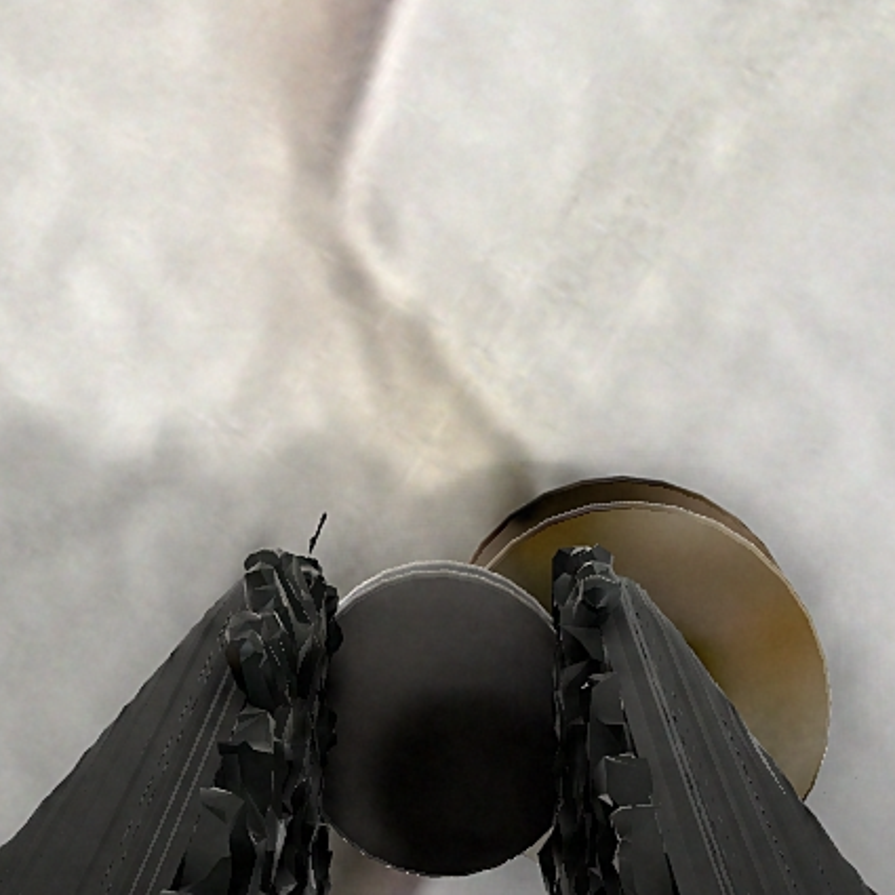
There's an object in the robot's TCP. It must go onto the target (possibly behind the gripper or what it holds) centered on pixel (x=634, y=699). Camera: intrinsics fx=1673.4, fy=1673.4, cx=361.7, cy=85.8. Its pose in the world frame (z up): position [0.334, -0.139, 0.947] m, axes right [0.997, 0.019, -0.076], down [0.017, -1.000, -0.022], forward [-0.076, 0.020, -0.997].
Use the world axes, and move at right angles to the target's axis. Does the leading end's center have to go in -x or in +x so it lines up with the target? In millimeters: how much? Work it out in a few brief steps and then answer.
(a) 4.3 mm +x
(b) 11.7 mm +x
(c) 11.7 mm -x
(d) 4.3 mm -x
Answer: Move right ≈ 11.7 mm, along [0.99, 0.10, 0.00]
Move away from the camera ≈ 1.3 mm, along [0.10, -0.99, 0.00]
x: 11.7 × 0.99 + 1.3 × 0.1 = 11.7 mm
Answer: b
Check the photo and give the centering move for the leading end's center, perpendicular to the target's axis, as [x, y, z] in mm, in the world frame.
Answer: [11.7, -0.2, 0.0]
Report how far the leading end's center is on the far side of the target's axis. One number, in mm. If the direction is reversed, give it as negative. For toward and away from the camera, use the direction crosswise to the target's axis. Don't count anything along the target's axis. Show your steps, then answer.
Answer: Leading end at (440, 705), target at (634, 699)
Gap along the axis ≈ 3.0 mm
Pushed straight on, it lands at (441, 688)
Its miss has a component of 22.1 px towards the camera
Scale that way ≈ 16.54 px/mm
Offset = 22.1 / 16.54 = 1.3 mm
Answer: -1.3
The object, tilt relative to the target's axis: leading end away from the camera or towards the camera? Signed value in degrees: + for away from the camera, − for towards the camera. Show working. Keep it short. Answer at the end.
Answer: If it were straight, the object would be seen about 19° from end-on
It's seen about 14° from end-on
Its tail end leans 19 - 14 = 5° towards the camera, so its leading end points away from the camera
Answer: 5
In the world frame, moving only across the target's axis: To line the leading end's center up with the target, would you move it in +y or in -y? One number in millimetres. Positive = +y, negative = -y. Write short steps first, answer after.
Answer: Move right ≈ 11.7 mm, along [0.99, 0.10, 0.00]
Move away from the camera ≈ 1.3 mm, along [0.10, -0.99, 0.00]
y: 11.7 × 0.1 + 1.3 × -0.99 = -0.1 mm
Answer: -0.1
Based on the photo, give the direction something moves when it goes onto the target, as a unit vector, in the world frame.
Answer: [0.00, 0.00, -1.00]
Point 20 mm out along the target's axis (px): (669, 840)
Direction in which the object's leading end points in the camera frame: [0.06, 0.11, 0.99]
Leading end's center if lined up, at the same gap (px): (638, 717)
